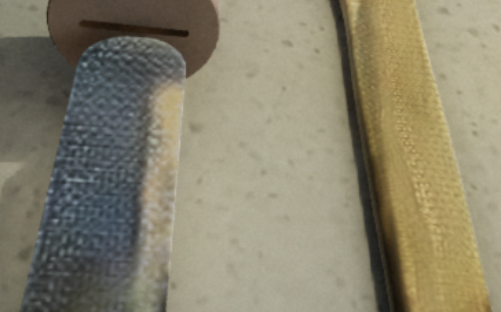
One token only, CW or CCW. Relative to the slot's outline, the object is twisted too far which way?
CCW

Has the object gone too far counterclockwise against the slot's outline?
Yes

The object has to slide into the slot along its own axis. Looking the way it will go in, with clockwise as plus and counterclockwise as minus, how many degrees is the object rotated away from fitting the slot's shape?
-6°

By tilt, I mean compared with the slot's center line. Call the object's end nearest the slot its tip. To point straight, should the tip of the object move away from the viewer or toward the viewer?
away
